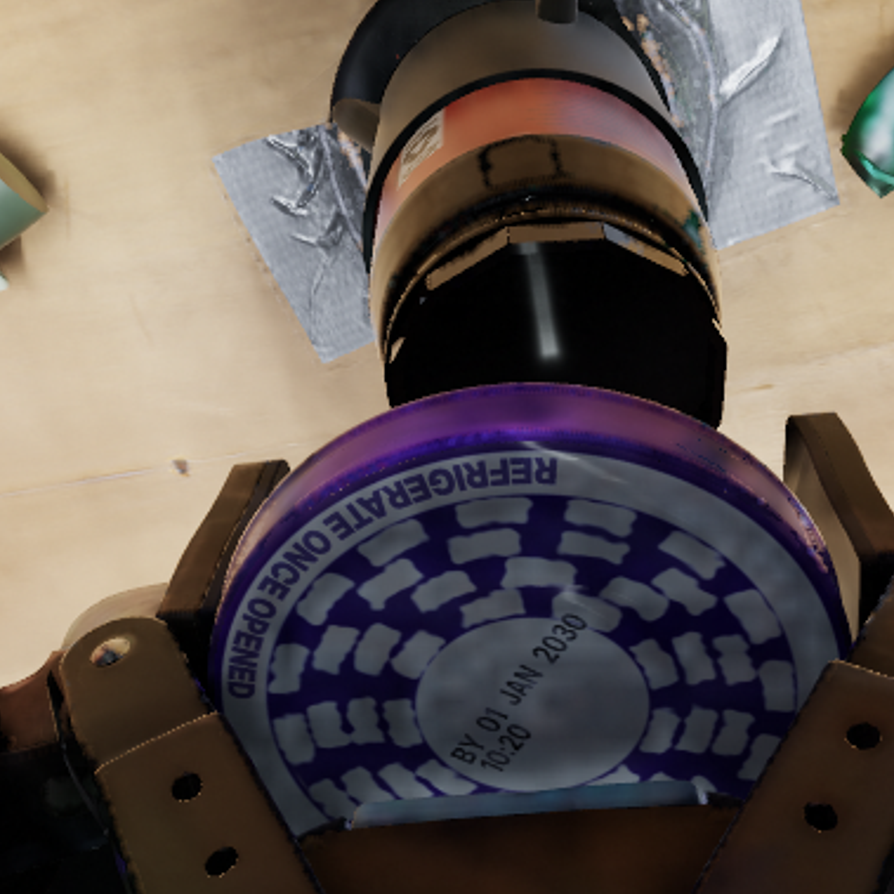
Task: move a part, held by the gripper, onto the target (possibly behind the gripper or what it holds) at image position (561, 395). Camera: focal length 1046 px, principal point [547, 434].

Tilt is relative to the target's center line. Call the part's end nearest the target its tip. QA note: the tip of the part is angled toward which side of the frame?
Right

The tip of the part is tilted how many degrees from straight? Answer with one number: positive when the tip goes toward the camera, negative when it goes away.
-5.7°

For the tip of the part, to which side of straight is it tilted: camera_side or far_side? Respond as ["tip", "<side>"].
["tip", "far_side"]

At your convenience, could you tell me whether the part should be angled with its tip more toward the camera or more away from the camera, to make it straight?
Toward

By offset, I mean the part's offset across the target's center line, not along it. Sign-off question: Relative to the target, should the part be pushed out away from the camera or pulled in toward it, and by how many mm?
Out away from the camera, 13.9 mm

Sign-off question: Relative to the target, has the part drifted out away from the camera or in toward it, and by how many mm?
In toward the camera, 13.9 mm

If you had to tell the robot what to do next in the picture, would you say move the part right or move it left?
I'd say move it right.

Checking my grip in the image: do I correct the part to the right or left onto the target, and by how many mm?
Right, 7.7 mm

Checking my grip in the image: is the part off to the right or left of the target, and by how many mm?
Left, 7.7 mm
